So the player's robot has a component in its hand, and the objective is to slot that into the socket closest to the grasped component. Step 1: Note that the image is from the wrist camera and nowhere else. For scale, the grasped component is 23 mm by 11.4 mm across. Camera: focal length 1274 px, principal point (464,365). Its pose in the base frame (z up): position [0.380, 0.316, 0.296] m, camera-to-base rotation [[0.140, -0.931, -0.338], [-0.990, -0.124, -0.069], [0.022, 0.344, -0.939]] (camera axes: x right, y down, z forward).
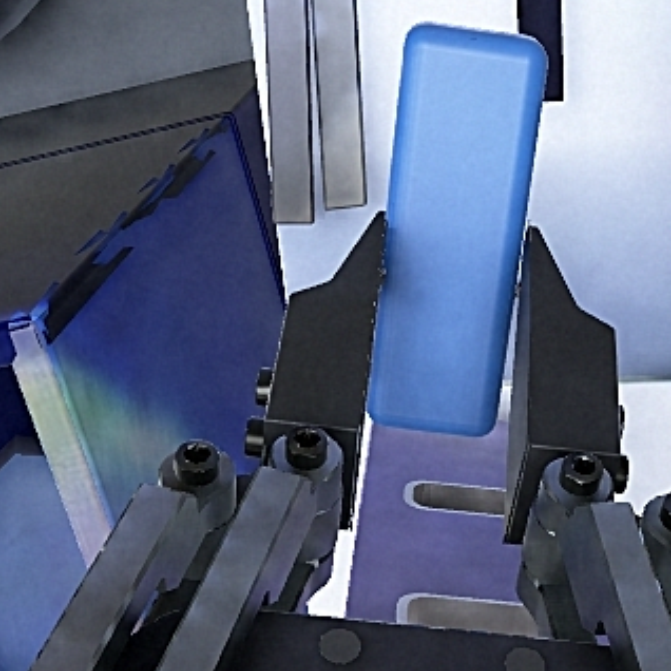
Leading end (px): (430,427)
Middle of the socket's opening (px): (473,618)
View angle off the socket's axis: 59 degrees
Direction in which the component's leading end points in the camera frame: [-0.13, 0.94, 0.33]
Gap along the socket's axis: 31.6 mm
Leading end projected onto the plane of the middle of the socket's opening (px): (410,585)
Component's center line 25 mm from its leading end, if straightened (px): (446,290)
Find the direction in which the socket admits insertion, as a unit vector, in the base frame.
[-1.00, -0.02, 0.00]
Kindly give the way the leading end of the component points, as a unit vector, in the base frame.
[-1.00, -0.01, 0.01]
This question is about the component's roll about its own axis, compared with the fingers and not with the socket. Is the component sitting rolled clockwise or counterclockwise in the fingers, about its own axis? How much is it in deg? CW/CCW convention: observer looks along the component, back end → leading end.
1 degree counterclockwise
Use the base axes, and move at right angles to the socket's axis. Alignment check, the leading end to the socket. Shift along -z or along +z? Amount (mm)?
9.4 mm +z
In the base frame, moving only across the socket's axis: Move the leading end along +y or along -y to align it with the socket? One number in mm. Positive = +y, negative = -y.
-11.3
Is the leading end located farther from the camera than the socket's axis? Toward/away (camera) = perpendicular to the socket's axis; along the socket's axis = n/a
Yes
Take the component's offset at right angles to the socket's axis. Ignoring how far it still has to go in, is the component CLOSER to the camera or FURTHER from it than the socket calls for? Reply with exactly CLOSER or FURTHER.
FURTHER
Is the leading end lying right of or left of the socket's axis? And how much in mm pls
11.9 mm left
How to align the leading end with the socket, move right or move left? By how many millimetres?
11.9 mm right
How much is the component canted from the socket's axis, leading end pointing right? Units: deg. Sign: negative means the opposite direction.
0
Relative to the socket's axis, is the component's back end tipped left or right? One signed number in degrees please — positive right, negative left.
0
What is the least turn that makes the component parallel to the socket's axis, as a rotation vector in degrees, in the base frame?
[0, -1, 0]
